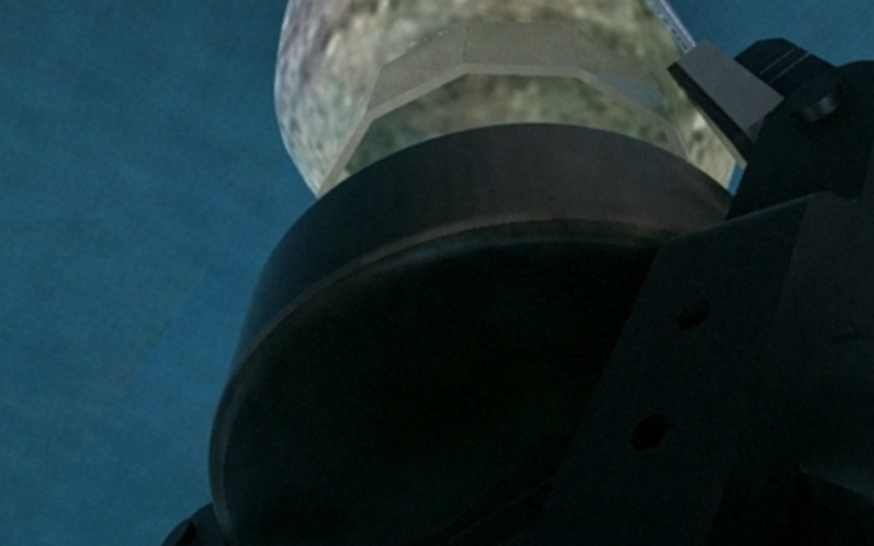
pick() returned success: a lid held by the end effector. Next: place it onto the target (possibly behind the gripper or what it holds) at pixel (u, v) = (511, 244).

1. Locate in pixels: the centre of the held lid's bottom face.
[516, 358]
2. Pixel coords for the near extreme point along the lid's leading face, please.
[512, 117]
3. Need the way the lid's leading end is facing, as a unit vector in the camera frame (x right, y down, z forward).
[-0.06, -0.51, 0.85]
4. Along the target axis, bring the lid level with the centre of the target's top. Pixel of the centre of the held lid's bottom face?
[514, 245]
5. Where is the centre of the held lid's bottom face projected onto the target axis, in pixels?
[512, 357]
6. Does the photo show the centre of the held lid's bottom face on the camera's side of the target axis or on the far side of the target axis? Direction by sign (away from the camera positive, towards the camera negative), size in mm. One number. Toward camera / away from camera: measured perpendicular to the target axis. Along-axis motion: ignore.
0
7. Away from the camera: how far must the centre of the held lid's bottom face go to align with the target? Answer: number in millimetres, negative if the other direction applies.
0
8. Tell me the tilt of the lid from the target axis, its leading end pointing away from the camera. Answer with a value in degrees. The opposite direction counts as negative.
0.9
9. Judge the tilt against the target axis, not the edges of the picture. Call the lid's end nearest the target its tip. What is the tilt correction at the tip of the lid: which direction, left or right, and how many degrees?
Right, 5.3°
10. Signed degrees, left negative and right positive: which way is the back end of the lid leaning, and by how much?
+5.3°
